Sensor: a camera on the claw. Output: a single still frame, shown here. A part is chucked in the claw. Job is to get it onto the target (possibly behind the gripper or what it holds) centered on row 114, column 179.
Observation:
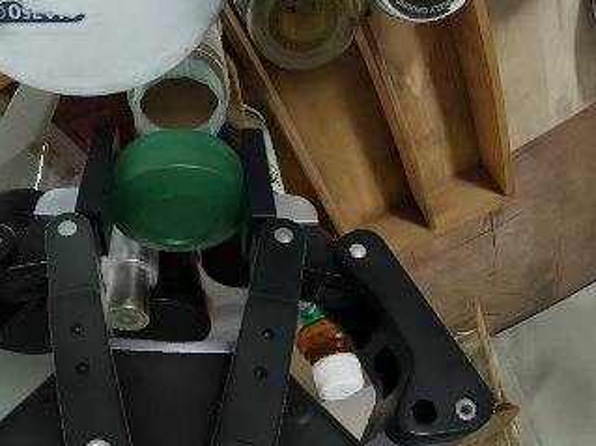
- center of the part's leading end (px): [178, 175]
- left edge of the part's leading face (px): [114, 175]
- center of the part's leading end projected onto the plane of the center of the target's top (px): [177, 114]
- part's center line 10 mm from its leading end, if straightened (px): [178, 197]
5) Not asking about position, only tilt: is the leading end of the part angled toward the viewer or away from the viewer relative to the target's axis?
toward
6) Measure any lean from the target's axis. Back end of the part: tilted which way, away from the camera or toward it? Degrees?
Away from the camera, 7.4°
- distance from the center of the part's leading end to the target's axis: 1 mm
